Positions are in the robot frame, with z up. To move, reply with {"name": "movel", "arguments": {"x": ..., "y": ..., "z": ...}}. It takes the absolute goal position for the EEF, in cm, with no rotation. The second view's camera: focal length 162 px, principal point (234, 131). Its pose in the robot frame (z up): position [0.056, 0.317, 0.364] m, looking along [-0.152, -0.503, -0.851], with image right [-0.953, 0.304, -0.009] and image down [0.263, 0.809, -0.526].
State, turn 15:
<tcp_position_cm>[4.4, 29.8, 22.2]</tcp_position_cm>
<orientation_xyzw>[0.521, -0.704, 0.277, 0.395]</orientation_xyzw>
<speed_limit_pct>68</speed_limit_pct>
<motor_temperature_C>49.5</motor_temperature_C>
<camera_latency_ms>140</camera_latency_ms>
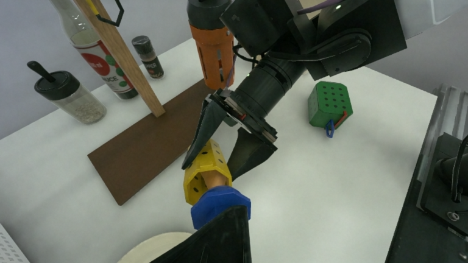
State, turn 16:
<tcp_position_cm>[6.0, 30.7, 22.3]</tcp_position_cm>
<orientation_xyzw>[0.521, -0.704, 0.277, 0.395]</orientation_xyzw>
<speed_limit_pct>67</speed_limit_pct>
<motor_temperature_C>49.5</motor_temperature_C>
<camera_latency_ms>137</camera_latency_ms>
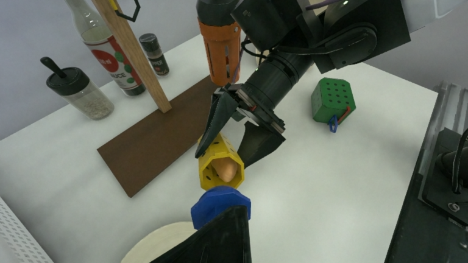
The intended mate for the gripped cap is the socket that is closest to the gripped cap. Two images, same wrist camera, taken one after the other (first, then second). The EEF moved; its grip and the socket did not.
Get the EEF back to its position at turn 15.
{"name": "movel", "arguments": {"x": 4.4, "y": 29.8, "z": 22.2}}
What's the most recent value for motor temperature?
49.5 C
